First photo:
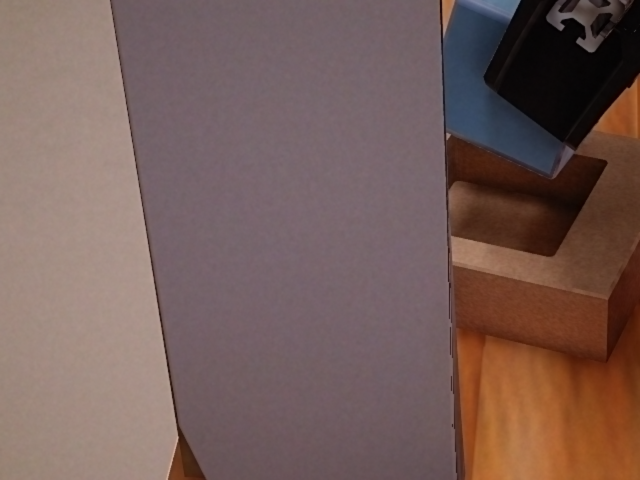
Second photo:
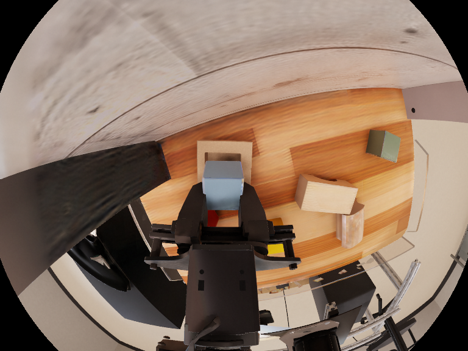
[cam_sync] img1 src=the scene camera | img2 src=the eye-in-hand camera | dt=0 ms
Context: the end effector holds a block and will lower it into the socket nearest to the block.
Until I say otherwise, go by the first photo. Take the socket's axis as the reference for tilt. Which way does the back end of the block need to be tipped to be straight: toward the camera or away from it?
The back end needs to be tipped toward the camera.

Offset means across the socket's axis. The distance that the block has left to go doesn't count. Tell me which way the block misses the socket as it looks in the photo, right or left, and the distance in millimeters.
Right, 2.0 millimeters

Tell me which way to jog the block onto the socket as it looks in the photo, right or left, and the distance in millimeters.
Left, 2.0 millimeters

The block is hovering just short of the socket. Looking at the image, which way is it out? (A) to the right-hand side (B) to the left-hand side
A

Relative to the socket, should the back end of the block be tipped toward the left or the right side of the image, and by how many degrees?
Toward the left side, 17 degrees

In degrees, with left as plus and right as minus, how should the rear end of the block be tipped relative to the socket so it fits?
+17°

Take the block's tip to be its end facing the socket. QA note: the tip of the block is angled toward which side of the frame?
Left

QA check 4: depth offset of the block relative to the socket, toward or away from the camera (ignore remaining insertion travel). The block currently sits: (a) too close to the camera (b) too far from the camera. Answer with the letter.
b

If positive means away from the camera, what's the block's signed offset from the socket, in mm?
+2.7 mm
